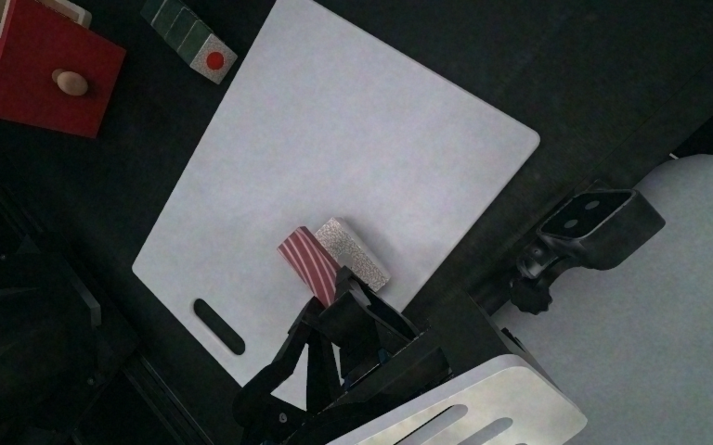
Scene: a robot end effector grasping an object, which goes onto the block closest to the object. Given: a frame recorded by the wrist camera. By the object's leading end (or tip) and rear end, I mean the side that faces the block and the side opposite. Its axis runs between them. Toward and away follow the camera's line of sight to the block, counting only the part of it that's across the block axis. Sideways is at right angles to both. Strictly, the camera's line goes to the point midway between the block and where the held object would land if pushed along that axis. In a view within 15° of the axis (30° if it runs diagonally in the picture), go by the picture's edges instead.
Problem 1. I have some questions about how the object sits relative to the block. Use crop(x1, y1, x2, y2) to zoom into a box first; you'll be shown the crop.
crop(260, 200, 420, 360)
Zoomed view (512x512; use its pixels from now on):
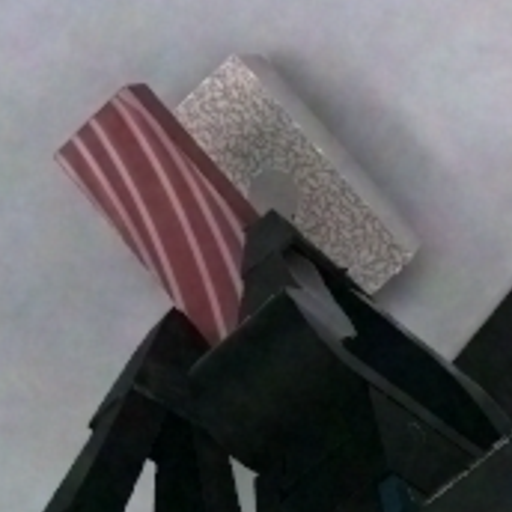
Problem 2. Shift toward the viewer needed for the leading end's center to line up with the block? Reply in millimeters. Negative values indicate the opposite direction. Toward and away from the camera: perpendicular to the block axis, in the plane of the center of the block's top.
4.4
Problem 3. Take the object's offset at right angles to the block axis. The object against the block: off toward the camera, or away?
away
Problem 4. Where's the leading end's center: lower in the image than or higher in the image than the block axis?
lower
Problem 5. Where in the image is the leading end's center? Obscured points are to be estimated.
x=215, y=240
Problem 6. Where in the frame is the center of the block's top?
x=272, y=196
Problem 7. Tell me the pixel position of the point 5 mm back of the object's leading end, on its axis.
x=206, y=245
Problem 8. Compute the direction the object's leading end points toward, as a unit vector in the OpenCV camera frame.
[0.26, -0.03, 0.96]
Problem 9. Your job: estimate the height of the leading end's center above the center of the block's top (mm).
33.7
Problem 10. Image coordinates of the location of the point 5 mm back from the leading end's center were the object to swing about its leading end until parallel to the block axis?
x=206, y=245
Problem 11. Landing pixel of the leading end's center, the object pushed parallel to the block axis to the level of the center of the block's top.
x=263, y=211
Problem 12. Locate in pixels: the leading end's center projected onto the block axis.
x=226, y=222
